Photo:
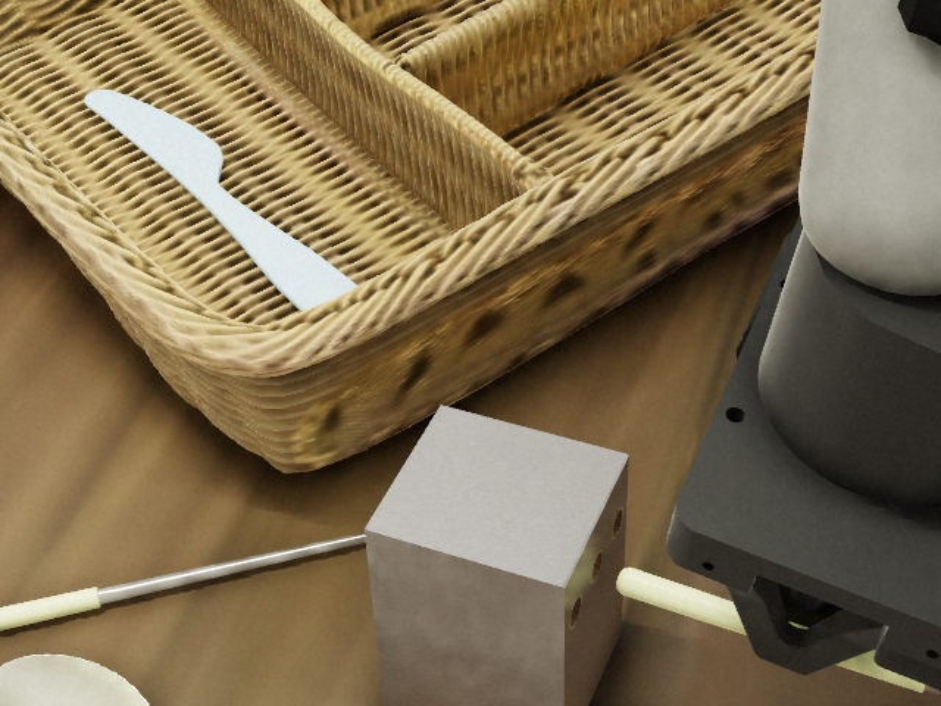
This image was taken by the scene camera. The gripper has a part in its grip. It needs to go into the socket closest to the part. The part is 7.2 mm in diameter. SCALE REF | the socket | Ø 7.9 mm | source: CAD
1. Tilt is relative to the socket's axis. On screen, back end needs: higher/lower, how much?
Higher, 2°

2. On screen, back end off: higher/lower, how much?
Lower, 2°

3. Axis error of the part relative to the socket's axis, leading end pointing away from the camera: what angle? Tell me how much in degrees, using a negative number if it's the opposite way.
-3
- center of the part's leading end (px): (618, 578)
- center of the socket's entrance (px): (597, 566)
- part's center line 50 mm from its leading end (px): (808, 641)
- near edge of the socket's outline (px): (593, 565)
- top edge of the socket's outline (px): (601, 551)
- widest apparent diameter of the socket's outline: 31 px
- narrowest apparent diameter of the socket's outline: 6 px
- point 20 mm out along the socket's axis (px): (671, 587)
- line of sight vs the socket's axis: 78 degrees
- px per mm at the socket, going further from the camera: 0.8
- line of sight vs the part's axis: 82 degrees
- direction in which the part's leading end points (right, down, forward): [-0.92, -0.28, 0.26]
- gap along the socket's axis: 6.4 mm
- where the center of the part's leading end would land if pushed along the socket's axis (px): (594, 571)
